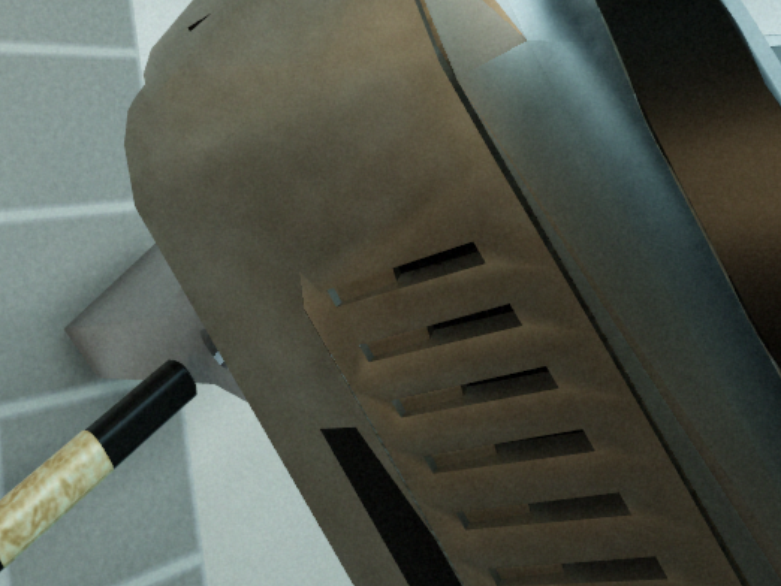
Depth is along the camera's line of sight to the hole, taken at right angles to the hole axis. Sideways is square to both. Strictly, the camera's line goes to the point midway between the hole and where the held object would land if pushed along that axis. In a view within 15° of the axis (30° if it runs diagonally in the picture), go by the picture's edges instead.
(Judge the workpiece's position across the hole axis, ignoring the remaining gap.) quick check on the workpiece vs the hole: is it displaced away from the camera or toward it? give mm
away from the camera, 8.9 mm

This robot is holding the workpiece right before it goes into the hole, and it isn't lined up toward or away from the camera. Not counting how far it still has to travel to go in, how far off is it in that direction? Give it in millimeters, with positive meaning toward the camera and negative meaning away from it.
-8.9 mm

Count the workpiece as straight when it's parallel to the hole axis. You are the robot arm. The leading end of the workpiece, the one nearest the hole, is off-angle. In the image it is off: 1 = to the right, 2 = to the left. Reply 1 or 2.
1

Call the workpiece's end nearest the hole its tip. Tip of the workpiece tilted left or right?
Right

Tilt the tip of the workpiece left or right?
Left

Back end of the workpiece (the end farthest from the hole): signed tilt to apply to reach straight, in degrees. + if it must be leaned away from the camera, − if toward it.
-5.0°

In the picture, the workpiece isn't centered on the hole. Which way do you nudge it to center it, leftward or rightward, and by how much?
Rightward, 2.4 mm

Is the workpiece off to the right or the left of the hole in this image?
The left
